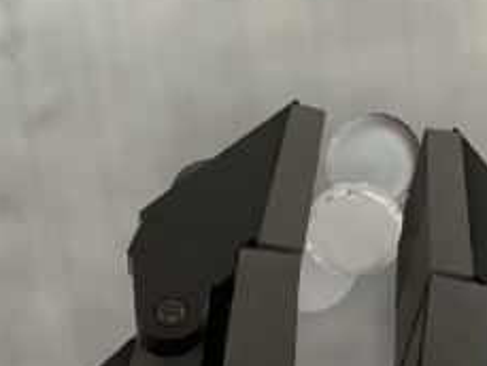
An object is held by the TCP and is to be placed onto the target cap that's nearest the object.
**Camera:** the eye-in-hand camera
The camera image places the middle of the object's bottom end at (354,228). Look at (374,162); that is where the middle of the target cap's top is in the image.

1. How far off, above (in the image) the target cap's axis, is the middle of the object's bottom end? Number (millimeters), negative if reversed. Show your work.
Leading end at (354,228), target cap at (374,162)
Gap along the axis ≈ 3.6 mm
Pushed straight on, it lands at (353,224)
Its miss has a component of 62.1 px toward the bottom of the picture
Scale that way ≈ 5.03 px/mm
Offset = 62.1 / 5.03 = 12.3 mm
Answer: -12.3
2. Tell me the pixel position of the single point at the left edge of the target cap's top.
(324,162)
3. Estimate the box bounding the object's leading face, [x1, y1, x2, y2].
[304, 182, 403, 271]
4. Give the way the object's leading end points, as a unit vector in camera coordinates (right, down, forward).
[-0.04, -0.42, 0.91]
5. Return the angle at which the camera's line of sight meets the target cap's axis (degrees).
7
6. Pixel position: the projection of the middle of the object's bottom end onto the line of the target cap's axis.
(375,164)
